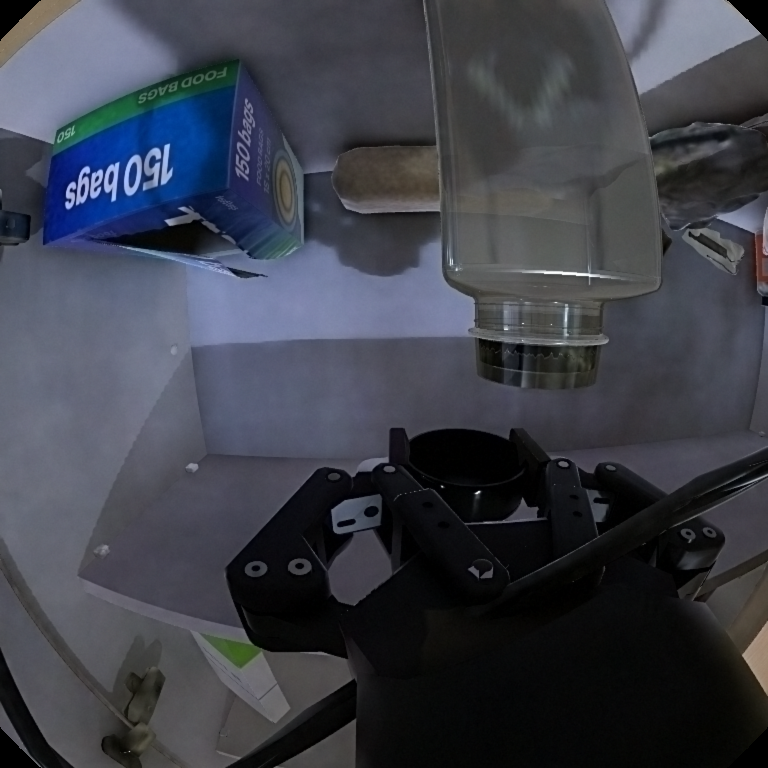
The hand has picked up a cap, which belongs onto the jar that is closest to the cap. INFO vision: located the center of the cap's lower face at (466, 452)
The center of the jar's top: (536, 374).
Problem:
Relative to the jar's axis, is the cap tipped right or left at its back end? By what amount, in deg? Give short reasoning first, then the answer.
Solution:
Leading end at (466, 452)
10 mm back along its center line: (463, 473)
If it were straight, that would be at (464, 473)
The difference has a component of 1.3 px left
At about 2.27 px/mm, that's 1.3 / 2.27 = 0.6 mm
Its back end leans asin(0.6 / 10) = 3° that way, so its leading end points right
Final answer: left, 3°

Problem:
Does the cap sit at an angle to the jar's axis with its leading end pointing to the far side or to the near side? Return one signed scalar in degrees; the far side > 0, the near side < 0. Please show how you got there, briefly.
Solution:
Leading end at (466, 452)
10 mm back along its center line: (463, 473)
If it were straight, that would be at (464, 473)
The difference has a component of 0.3 px to the far side
At about 1.08 px/mm, that's 0.3 / 1.08 = 0.3 mm
Its back end leans asin(0.3 / 10) = 2° that way, so its leading end points to the near side
Final answer: -2

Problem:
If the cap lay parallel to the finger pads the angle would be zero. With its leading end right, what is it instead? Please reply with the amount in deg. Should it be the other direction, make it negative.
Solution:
0
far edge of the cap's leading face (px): (472, 428)
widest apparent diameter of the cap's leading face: 128 px
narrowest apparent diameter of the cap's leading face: 58 px
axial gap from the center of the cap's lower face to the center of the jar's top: 34.5 mm
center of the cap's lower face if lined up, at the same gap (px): (528, 455)
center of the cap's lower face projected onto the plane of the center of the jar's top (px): (469, 372)
